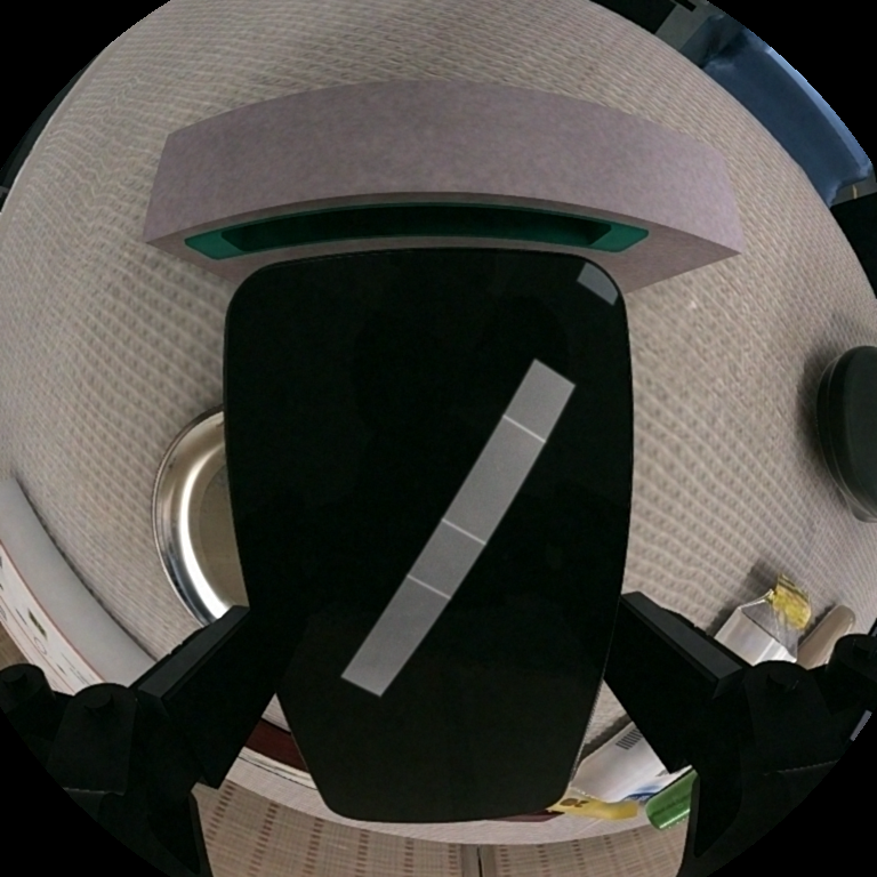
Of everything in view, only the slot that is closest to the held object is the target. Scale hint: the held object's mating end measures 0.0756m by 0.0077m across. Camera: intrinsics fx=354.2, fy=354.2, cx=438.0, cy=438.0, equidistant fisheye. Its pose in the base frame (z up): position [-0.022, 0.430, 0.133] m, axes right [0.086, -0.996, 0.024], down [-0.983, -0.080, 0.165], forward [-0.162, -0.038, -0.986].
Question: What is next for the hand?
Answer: Swing the held object's tail end 5.3° away from the viewer, pivoting on its leading end. Move the held object 5.3 mm away from the viewer. Then guide it straight in.

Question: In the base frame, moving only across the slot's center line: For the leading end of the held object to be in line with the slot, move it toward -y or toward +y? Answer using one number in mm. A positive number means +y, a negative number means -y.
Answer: 1.8

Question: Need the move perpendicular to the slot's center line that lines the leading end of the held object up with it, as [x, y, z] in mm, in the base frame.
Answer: [-0.2, 1.8, -5.3]

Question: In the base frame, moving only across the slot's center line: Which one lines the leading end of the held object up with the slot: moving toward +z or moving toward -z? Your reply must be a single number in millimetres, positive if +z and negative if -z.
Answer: -5.3

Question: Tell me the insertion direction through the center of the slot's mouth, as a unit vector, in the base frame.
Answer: [0.99, 0.10, 0.00]
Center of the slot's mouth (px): (415, 221)
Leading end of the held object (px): (423, 252)
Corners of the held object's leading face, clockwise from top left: (249, 263), (598, 253), (583, 267), (265, 276)
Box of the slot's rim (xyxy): [215, 225, 617, 252]
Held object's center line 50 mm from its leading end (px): (432, 529)
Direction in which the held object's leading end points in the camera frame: [-0.03, -1.00, -0.07]
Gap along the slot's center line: 9.2 mm
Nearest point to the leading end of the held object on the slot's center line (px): (415, 261)
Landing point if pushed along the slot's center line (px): (423, 209)
